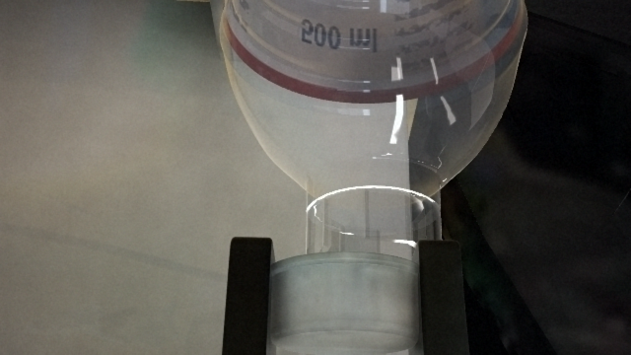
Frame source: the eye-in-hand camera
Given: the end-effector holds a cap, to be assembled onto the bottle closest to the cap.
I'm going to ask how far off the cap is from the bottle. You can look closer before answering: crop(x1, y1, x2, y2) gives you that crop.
crop(230, 25, 560, 355)
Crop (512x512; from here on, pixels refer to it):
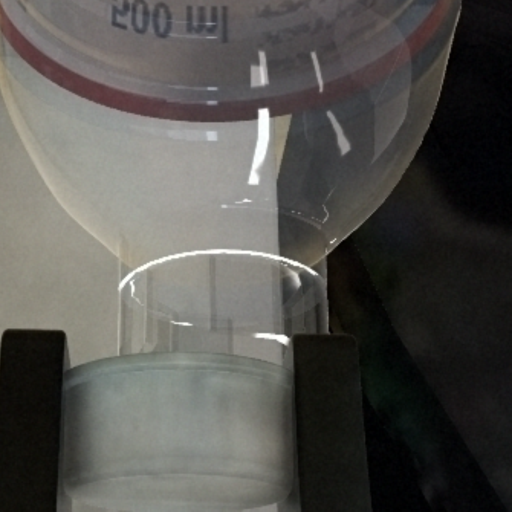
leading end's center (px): x=178, y=388
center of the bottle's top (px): x=223, y=360
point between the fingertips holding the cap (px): x=179, y=361
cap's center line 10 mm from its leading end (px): x=178, y=474
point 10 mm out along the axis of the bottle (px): x=224, y=442
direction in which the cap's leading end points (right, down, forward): [0.01, -0.92, 0.40]
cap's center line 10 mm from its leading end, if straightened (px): x=177, y=473
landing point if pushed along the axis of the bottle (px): x=178, y=354
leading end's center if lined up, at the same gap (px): x=223, y=393

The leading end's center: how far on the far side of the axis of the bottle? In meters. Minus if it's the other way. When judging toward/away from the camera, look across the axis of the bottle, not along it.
-0.0019

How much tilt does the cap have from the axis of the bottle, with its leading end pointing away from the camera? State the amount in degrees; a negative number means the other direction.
-1

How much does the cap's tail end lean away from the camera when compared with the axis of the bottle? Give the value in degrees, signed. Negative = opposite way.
+1
